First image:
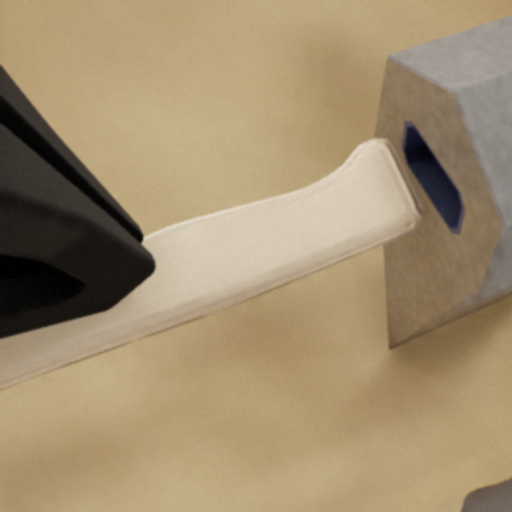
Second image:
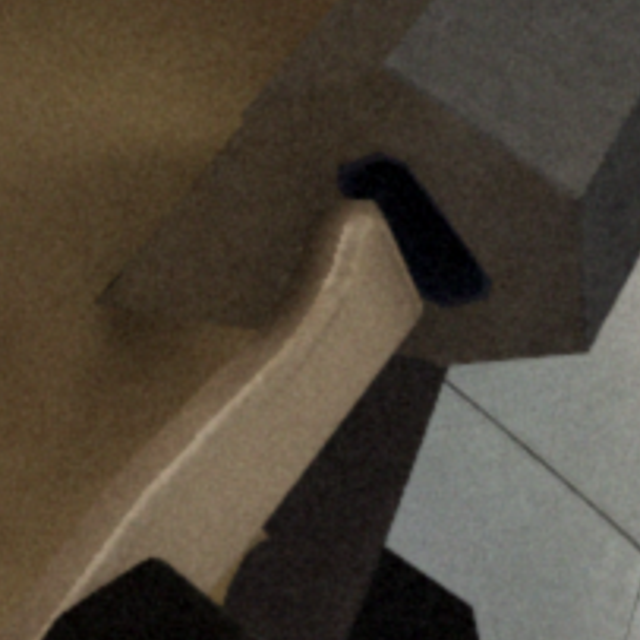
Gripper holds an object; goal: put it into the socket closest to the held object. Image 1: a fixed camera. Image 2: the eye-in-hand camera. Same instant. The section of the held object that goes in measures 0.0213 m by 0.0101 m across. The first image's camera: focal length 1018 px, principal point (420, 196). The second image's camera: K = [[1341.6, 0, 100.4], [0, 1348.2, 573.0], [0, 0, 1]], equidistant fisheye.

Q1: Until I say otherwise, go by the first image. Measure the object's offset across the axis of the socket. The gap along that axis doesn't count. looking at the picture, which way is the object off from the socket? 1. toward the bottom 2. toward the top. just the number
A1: 2
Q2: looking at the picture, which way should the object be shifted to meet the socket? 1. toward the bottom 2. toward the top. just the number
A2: 1
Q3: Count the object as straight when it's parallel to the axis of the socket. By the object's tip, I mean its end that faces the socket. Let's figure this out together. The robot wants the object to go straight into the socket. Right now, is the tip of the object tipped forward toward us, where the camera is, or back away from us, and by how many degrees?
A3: Forward toward us, 4 degrees.
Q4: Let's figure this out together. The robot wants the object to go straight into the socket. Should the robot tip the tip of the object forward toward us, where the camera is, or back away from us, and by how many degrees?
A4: Back away from us, 4 degrees.
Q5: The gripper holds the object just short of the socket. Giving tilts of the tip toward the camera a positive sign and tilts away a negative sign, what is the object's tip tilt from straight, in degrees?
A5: +4°
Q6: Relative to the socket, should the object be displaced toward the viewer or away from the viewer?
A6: Toward the viewer
